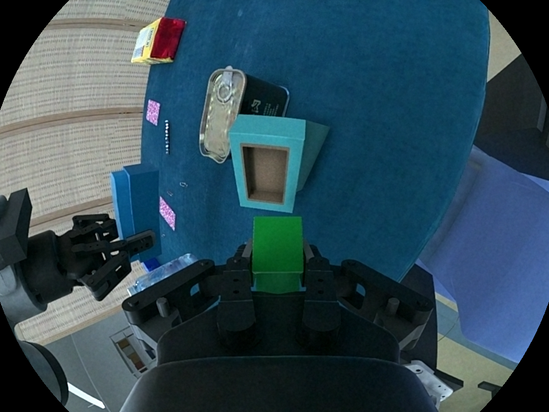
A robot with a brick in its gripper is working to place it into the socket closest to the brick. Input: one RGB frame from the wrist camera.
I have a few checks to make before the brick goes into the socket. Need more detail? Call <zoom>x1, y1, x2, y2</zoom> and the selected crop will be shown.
<zoom>140, 100, 400, 360</zoom>
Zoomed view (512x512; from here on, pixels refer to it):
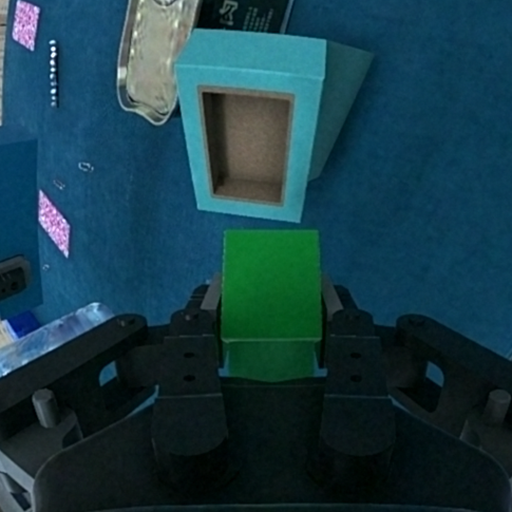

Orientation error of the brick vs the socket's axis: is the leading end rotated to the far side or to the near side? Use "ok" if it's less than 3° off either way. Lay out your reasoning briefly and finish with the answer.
If it were straight, the brick would be seen about 61° from end-on
It's seen about 74° from end-on
Its rear end leans 74 - 61 = 13° to the far side, so its leading end points to the near side
Answer: Near side

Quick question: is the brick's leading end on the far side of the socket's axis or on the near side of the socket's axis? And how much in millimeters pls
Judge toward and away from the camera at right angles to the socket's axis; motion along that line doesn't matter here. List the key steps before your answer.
Leading end at (271, 255), socket at (245, 153)
Gap along the axis ≈ 42.7 mm
Pushed straight in, it lands at (283, 174)
Its miss has a component of 13.7 px to the far side
Scale that way ≈ 1.48 px/mm
Offset = 13.7 / 1.48 = 9.3 mm
Answer: Far side, 9.3 mm

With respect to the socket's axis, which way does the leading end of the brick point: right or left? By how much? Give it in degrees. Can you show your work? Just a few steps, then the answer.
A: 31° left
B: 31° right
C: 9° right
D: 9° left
Leading end at (271, 255)
30 mm back along its center line: (271, 330)
If it were straight, that would be at (260, 326)
The difference has a component of 12.7 px right
At about 2.68 px/mm, that's 12.7 / 2.68 = 4.7 mm
Its rear end leans asin(4.7 / 30) = 9° that way, so its leading end points left
Answer: D

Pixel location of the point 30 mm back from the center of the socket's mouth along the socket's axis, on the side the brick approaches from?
(233, 208)

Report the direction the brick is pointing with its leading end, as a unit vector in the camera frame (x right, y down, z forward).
[0.01, -0.92, 0.38]
